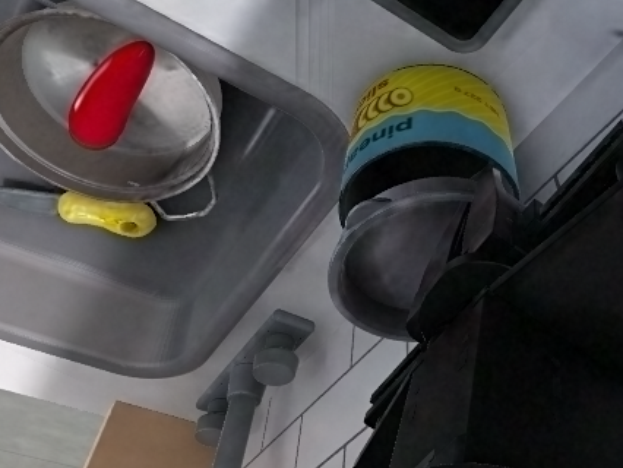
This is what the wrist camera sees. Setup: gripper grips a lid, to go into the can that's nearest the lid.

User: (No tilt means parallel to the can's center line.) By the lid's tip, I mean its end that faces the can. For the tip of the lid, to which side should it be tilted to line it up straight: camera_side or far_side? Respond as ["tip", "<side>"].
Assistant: ["tip", "camera_side"]

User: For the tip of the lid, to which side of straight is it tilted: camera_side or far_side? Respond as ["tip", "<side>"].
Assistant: ["tip", "far_side"]

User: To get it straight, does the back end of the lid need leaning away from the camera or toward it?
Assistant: Away from the camera

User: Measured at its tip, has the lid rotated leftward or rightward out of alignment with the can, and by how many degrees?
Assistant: Leftward, 8.5°

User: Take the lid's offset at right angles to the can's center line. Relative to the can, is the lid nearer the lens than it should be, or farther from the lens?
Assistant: Nearer
